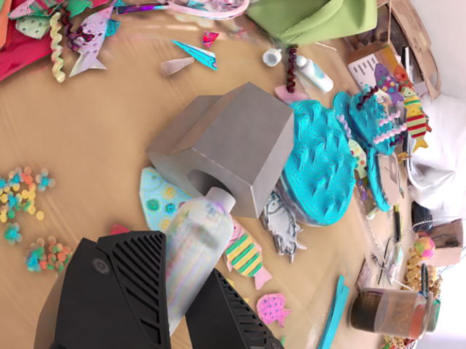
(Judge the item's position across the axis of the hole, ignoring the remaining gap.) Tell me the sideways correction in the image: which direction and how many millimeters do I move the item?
Left, 8.4 mm
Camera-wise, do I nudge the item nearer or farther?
farther
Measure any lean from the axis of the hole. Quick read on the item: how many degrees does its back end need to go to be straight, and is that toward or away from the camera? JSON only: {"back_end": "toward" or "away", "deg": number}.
{"back_end": "toward", "deg": 3}
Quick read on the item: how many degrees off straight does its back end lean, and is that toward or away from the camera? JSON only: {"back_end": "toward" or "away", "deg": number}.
{"back_end": "away", "deg": 3}
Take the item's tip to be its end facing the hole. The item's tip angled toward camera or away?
toward
